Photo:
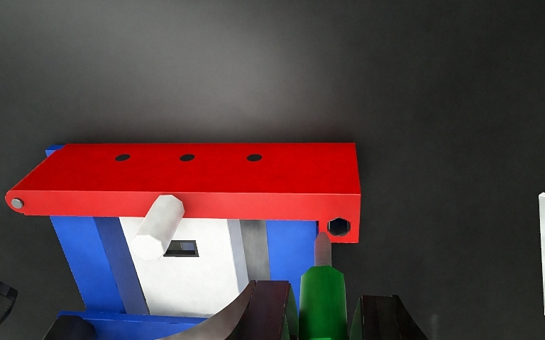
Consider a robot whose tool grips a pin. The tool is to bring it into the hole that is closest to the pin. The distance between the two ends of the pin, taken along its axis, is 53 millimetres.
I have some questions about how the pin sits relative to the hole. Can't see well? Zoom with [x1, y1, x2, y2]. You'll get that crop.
[250, 190, 370, 310]
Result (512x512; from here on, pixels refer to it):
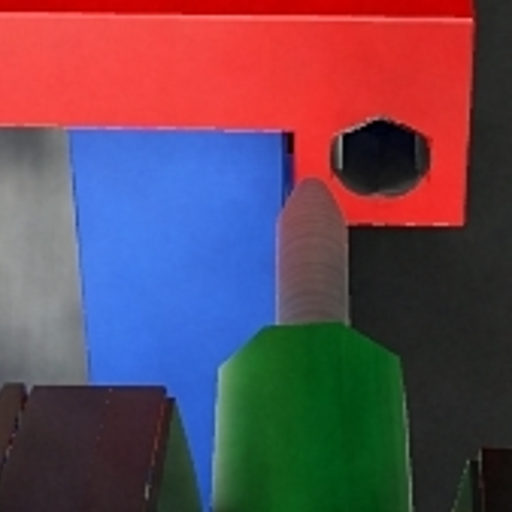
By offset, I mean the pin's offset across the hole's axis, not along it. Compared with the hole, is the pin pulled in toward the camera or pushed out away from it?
Pulled in
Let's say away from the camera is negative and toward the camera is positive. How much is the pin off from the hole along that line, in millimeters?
+2.9 mm
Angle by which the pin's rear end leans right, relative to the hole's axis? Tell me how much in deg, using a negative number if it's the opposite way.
1
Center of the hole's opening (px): (379, 160)
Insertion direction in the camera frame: [0.11, -0.51, 0.85]
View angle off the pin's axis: 39 degrees
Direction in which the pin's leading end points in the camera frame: [0.10, -0.51, 0.85]
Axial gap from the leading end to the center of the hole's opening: 7.6 mm
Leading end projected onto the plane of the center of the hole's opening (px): (312, 135)
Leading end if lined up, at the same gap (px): (381, 213)
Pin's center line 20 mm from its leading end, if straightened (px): (309, 345)
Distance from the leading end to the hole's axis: 6.8 mm
